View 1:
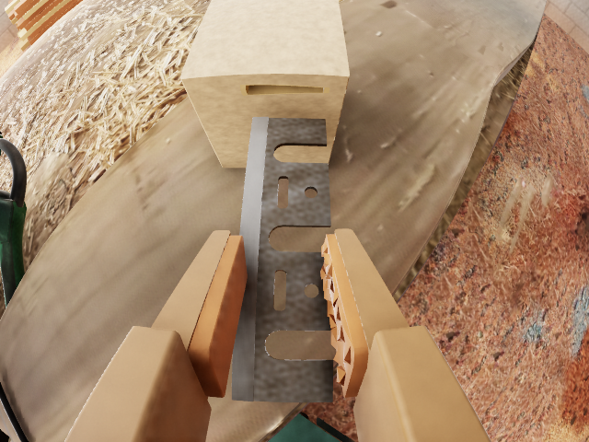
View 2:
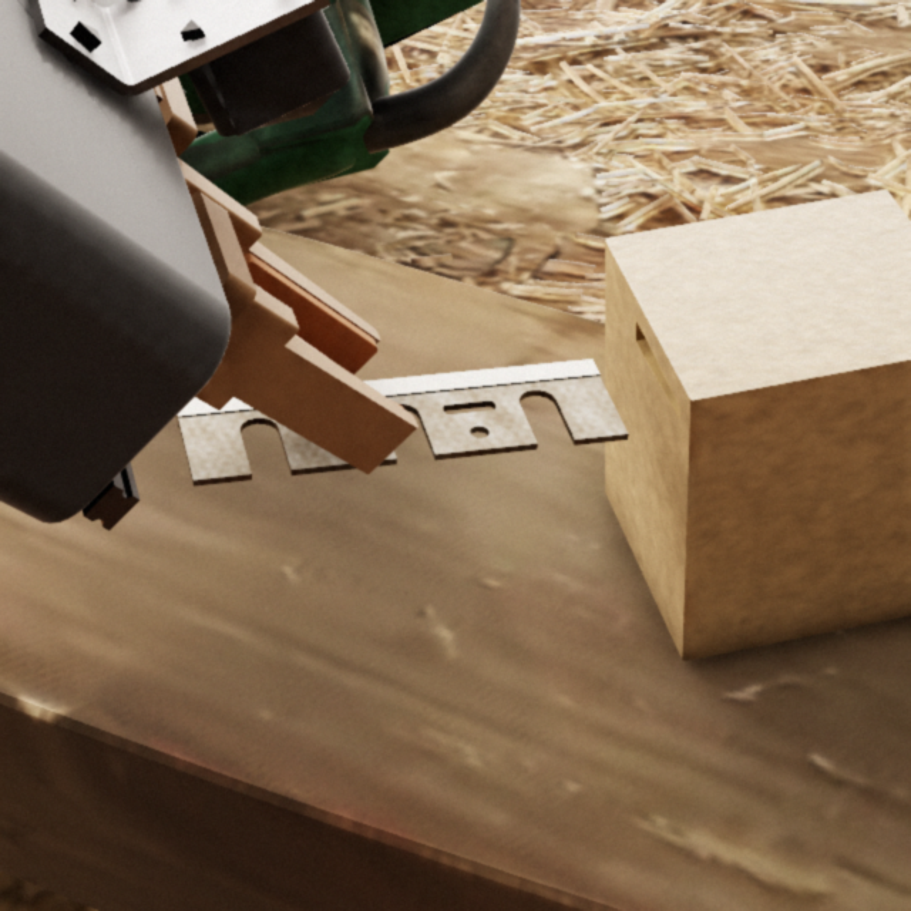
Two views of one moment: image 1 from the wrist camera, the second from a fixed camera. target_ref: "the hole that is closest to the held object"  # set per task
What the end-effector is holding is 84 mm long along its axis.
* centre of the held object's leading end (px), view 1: (288, 119)
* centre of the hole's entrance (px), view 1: (284, 89)
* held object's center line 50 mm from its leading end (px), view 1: (284, 267)
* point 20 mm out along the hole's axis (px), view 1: (281, 137)
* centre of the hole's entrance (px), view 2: (656, 368)
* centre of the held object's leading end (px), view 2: (609, 399)
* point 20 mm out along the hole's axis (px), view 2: (558, 386)
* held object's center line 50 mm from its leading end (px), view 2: (361, 424)
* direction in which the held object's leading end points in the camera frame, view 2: [0.97, -0.10, 0.23]
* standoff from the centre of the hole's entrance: 10.0 mm
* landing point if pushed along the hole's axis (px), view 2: (658, 390)
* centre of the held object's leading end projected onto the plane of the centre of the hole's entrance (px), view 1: (289, 97)
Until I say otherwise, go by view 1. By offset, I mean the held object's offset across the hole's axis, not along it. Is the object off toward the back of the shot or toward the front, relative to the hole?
Toward the back
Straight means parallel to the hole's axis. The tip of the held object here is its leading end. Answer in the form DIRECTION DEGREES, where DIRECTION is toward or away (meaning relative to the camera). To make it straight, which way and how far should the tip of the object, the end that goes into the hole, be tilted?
toward 6
